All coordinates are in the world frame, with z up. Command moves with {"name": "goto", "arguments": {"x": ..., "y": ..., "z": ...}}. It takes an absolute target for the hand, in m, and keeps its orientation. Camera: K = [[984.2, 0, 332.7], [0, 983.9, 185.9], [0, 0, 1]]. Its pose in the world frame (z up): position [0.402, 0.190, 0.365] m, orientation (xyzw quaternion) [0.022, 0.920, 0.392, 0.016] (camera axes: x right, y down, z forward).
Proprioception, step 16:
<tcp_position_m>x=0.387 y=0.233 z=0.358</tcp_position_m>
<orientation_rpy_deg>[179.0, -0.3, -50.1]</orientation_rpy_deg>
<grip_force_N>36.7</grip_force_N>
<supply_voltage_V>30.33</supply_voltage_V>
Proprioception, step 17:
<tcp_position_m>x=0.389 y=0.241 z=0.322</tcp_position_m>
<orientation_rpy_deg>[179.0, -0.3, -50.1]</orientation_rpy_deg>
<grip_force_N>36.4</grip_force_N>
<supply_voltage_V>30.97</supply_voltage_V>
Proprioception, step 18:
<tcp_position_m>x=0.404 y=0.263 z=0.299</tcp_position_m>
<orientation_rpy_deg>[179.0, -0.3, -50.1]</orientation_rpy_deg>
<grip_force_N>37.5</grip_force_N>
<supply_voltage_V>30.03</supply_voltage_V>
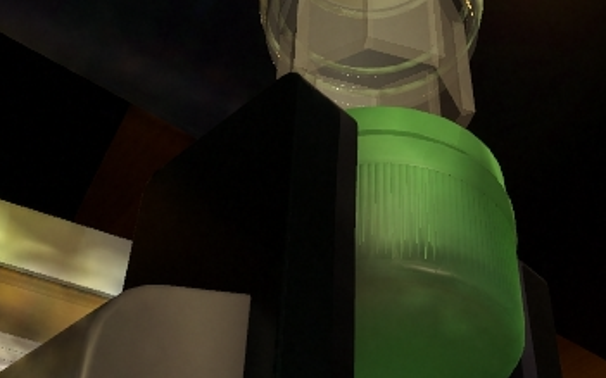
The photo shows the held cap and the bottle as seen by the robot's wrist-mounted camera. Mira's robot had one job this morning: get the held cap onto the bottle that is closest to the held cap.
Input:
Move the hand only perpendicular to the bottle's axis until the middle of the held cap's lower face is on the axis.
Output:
{"name": "goto", "arguments": {"x": 0.404, "y": 0.260, "z": 0.299}}
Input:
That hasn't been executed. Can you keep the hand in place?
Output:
{"name": "goto", "arguments": {"x": 0.404, "y": 0.263, "z": 0.299}}
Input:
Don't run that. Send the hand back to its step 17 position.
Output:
{"name": "goto", "arguments": {"x": 0.389, "y": 0.241, "z": 0.322}}
